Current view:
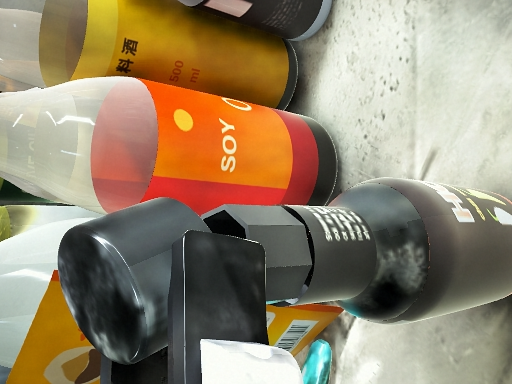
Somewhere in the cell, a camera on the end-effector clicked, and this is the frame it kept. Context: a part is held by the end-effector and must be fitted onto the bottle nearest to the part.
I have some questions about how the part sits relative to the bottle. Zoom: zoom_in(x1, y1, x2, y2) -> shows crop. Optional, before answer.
zoom_in(30, 124, 290, 384)
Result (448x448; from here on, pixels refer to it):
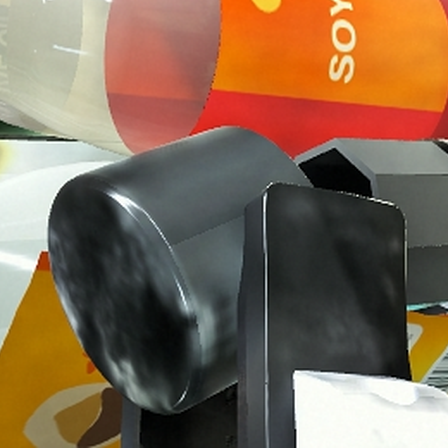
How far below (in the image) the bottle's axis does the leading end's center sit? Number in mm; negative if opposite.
0.2
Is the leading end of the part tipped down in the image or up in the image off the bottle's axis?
up
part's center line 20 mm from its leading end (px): [143, 287]
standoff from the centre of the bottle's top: 12.2 mm
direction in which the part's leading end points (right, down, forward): [0.66, -0.26, 0.71]
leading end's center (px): [259, 234]
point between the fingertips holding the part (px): [253, 251]
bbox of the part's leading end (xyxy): [186, 125, 342, 340]
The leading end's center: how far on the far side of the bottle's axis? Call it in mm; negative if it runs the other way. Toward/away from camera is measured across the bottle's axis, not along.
0.3
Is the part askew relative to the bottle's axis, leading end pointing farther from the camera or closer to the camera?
farther
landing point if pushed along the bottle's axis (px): [325, 231]
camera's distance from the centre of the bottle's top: 14.5 cm
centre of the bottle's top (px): [327, 230]
